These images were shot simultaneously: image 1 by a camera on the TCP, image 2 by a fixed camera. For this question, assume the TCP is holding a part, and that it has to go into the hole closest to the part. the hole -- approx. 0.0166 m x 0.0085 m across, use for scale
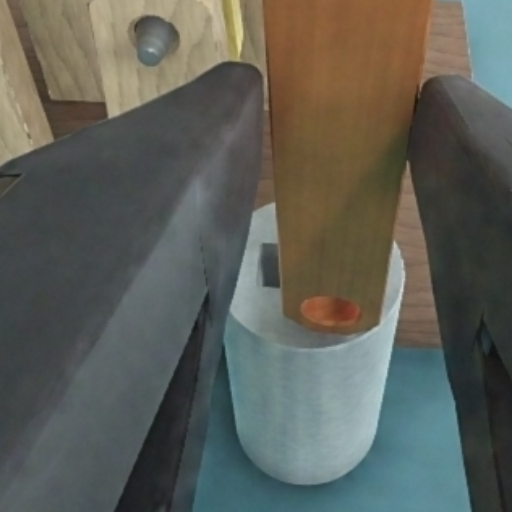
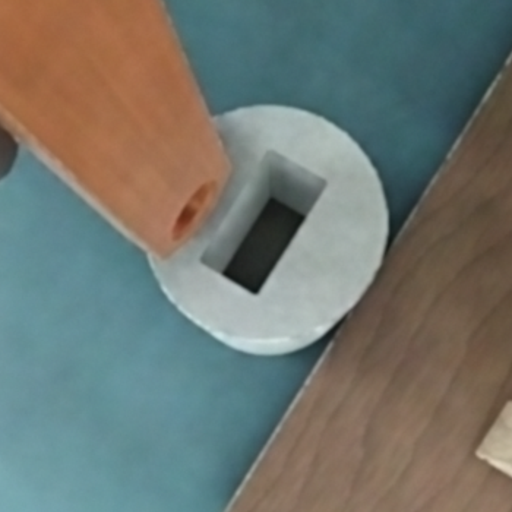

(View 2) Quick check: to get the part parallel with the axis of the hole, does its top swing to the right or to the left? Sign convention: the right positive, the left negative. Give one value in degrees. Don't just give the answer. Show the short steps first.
Leading end at (183, 210)
50 mm back along its center line: (67, 46)
If it were straight, that would be at (111, 78)
The difference has a component of 45.3 px to the left
At about 13.88 px/mm, that's 45.3 / 13.88 = 3.3 mm
Its top leans asin(3.3 / 50) = 4° that way, so its leading end points to the right
Answer: +4

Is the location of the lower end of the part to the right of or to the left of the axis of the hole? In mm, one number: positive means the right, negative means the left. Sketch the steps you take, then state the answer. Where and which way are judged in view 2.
Leading end at (183, 210), hole at (262, 222)
Gap along the axis ≈ 0.5 mm
Pushed straight in, it lands at (183, 210)
Its miss has a component of 78.9 px to the left
Scale that way ≈ 8.11 px/mm
Offset = 78.9 / 8.11 = 9.7 mm
Answer: -9.7

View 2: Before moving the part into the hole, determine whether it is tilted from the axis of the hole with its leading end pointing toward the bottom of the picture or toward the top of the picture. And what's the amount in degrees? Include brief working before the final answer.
Leading end at (183, 210)
50 mm back along its center line: (67, 46)
If it were straight, that would be at (111, 78)
The difference has a component of 35.8 px toward the top of the picture
At about 13.8 px/mm, that's 35.8 / 13.8 = 2.6 mm
Its top leans asin(2.6 / 50) = 3° that way, so its leading end points toward the bottom of the picture
Answer: 3° down

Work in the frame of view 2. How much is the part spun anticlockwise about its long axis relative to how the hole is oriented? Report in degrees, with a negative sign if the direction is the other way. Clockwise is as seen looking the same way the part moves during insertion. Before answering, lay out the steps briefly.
Across its leading end, its midline runs from (162, 238) to (204, 181)
Matched to the hole, that would run from (164, 239) to (202, 179)
So it's rolled about 4° clockwise
Answer: -4

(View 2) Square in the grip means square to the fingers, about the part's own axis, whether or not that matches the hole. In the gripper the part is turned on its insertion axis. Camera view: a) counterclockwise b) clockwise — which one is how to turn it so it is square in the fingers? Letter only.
a

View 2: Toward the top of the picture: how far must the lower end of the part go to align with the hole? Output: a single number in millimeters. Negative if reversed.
-1.8

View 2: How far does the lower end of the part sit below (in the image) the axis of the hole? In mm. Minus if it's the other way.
-1.8

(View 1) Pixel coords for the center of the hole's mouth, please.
(310, 266)

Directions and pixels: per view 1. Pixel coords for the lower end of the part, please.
(332, 316)

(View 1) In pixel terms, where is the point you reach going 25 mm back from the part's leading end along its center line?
(337, 221)

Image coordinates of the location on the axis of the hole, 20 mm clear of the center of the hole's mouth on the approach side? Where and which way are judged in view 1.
(312, 181)

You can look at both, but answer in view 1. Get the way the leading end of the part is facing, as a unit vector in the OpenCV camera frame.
[-0.03, 0.57, 0.82]

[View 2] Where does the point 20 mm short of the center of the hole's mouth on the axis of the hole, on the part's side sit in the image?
(260, 188)

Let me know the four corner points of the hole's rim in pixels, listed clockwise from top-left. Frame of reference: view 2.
(269, 147), (329, 181), (256, 297), (197, 261)

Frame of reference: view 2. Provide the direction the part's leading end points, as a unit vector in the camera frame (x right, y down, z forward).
[0.25, 0.13, 0.96]

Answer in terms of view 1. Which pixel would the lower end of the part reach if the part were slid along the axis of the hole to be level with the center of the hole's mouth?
(332, 317)
